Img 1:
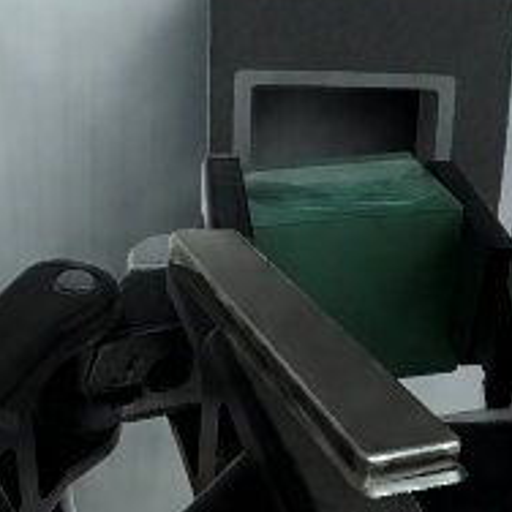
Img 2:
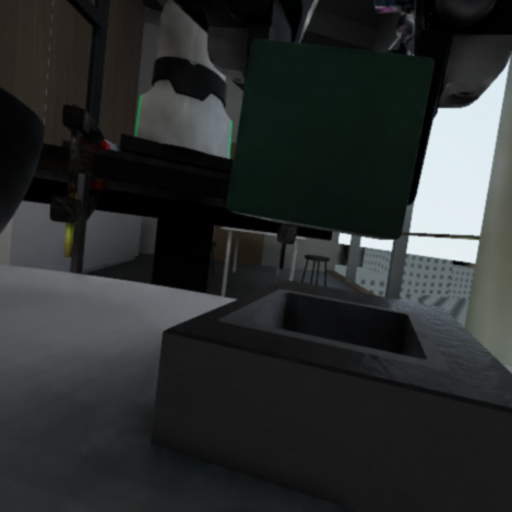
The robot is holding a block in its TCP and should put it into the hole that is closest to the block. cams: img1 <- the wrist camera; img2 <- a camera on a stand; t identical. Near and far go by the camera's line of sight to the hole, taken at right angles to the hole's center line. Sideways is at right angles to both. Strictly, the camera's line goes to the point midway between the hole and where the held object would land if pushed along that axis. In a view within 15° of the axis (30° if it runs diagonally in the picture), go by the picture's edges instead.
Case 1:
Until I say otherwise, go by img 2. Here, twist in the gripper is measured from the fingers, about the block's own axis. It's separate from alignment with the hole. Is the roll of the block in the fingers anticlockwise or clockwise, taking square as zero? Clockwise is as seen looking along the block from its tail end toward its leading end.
Anticlockwise
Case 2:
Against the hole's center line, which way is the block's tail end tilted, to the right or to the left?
Right
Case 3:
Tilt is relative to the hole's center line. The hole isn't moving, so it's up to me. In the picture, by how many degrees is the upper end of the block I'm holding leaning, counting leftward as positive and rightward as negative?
-2°
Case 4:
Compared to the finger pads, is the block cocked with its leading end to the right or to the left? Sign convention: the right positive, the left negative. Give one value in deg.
0
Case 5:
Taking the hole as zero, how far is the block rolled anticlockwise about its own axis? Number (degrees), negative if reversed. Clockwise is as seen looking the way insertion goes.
5
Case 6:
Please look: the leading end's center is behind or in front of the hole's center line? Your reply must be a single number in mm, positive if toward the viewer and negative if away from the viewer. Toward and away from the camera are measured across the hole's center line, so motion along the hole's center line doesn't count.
6
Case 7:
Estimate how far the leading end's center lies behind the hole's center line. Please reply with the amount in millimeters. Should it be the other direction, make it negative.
-6
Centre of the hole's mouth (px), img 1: [342, 166]
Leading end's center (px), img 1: [321, 232]
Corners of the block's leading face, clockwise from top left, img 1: [225, 165], [409, 150], [409, 293], [235, 310]
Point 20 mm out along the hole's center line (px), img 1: [358, 192]
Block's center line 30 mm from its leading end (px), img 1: [350, 290]
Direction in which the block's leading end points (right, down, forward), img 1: [0.04, -0.28, 0.96]
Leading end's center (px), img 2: [318, 228]
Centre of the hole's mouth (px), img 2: [337, 316]
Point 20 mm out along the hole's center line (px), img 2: [347, 247]
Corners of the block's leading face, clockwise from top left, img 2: [223, 210], [401, 240], [382, 240], [267, 220]
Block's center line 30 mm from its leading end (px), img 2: [338, 111]
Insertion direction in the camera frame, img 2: [-0.14, 0.99, 0.06]
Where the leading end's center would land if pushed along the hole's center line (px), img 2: [305, 318]
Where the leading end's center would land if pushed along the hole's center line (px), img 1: [307, 196]
